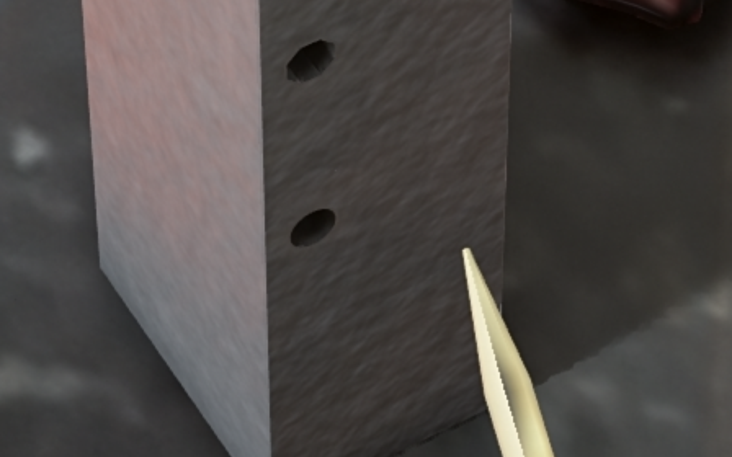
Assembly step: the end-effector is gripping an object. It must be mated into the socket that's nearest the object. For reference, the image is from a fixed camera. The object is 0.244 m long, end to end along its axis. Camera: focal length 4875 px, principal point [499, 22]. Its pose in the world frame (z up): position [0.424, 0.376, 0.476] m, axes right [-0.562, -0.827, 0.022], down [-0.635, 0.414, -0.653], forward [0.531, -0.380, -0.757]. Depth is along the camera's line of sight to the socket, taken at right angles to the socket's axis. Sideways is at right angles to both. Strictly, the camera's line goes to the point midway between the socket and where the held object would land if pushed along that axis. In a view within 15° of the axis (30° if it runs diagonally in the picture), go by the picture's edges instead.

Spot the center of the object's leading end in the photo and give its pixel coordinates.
[466, 249]
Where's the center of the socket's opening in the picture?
[310, 61]
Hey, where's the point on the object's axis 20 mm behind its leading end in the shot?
[518, 422]
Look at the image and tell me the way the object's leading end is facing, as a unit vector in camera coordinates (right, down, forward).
[-0.27, -0.86, 0.44]
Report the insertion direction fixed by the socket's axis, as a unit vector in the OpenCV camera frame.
[-0.52, -0.66, 0.55]
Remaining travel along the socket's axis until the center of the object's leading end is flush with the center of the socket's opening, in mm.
28.9 mm
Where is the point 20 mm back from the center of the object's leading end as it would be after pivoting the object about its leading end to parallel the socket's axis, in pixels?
[567, 384]
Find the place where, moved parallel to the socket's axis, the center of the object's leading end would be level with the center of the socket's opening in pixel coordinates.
[327, 66]
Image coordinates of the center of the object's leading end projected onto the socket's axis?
[449, 245]
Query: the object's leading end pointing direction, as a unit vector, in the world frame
[0.93, -0.30, 0.22]
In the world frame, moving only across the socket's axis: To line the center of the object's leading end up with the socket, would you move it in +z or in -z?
+z
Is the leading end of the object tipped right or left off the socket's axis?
Right
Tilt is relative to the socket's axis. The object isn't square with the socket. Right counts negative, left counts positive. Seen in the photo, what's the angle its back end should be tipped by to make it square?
-19°
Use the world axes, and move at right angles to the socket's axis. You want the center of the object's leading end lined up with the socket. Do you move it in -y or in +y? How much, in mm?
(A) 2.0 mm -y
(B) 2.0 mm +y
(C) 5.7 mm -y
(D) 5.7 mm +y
B
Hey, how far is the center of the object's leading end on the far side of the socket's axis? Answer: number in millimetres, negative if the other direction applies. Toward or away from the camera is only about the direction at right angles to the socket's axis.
2.6
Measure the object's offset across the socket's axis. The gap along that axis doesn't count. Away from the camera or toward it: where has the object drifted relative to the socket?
Away from it
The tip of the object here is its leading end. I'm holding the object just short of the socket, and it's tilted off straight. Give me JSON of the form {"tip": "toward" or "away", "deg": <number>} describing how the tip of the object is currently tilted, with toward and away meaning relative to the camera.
{"tip": "toward", "deg": 7}
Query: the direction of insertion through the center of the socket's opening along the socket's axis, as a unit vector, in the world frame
[1.00, -0.05, 0.00]
